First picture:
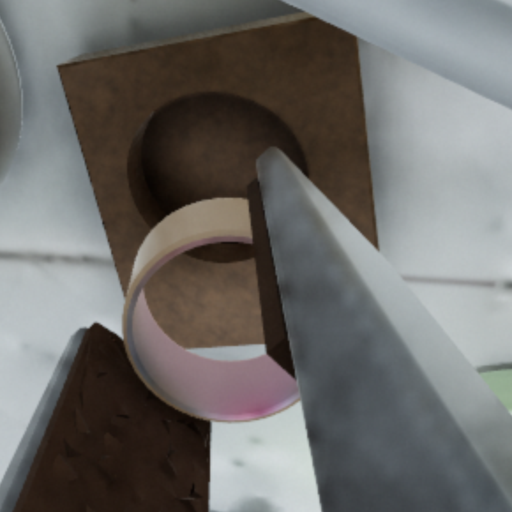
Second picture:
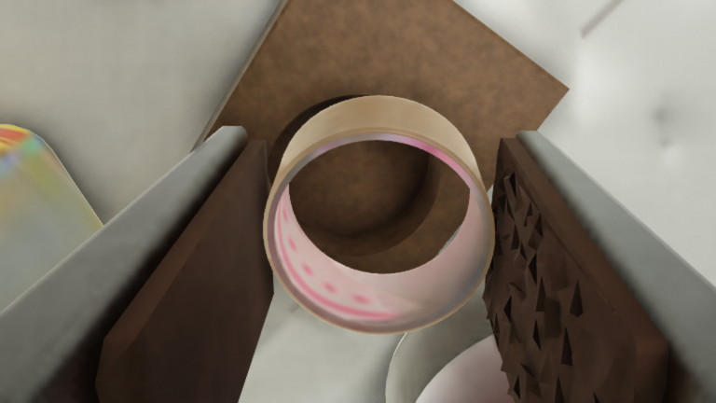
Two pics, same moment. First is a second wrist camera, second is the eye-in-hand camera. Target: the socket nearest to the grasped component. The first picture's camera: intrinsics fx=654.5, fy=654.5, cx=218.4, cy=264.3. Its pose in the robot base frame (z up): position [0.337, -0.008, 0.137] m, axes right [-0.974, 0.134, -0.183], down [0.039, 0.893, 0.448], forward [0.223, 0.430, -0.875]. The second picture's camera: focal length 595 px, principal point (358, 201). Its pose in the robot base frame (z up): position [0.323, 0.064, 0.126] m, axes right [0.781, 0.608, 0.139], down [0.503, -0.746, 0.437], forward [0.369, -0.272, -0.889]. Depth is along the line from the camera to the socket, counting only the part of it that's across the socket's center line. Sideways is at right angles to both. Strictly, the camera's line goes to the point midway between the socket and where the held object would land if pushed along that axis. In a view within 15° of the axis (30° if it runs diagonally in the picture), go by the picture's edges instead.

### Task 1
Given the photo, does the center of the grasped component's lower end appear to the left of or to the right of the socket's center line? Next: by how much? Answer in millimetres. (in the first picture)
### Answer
10.1 mm right

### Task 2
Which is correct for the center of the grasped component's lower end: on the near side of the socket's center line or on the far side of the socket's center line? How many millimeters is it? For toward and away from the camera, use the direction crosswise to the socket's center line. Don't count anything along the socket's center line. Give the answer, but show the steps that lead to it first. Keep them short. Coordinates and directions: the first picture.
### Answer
The first picture: leading end at (229, 284), socket at (215, 180)
The second picture: leading end at (377, 195), socket at (354, 181)
Let g be the gap along the axis, d the offset away from the first picture's camera, and s the offset to the right in the first picture
s ≈ 10.1 mm
In the first picture it looks 13.9 mm out along the axis: 0.38 g + 0.92 d - 0.09 s = 13.9
In the second picture it looks 3.2 mm out along the axis: 0.43 g - 0.1 d - 0.9 s = 3.2
Solving: g = 29.5 mm, d = 3.9 mm
Answer: 3.9 mm to the far side

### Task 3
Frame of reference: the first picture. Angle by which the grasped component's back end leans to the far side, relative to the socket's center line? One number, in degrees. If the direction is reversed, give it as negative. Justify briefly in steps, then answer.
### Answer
Leading end at (229, 284)
10 mm back along its center line: (229, 311)
If it were straight, that would be at (218, 315)
The difference has a component of 8.1 px to the near side
At about 5.53 px/mm, that's 8.1 / 5.53 = 1.5 mm
Its back end leans asin(1.5 / 10) = 9° that way, so its leading end points to the far side
Answer: -9

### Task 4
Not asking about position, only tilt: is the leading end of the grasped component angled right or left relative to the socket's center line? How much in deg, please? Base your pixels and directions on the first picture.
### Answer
7° left

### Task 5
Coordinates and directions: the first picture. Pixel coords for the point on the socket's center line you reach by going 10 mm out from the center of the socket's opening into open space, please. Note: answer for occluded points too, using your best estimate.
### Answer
(205, 197)

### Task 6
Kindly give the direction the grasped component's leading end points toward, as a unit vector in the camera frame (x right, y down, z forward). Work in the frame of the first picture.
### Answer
[0.02, -0.37, 0.93]

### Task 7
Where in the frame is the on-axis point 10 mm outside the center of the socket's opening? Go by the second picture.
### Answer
(361, 202)

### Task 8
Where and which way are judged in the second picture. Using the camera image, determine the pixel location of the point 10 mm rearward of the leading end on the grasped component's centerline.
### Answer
(376, 222)

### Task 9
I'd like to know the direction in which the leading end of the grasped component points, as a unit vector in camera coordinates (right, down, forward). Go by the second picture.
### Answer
[0.04, -0.39, 0.92]

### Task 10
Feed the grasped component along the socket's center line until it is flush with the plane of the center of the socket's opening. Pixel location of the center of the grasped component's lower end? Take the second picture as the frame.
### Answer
(353, 132)

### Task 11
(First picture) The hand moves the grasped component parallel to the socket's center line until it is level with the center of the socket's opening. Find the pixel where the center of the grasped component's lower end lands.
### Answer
(253, 216)

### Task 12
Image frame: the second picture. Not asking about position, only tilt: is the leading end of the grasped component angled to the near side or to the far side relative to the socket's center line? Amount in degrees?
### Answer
6° to the far side

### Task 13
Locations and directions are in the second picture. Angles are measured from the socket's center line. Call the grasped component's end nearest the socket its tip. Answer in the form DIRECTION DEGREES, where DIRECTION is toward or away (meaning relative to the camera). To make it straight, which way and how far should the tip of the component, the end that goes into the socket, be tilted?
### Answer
toward 6
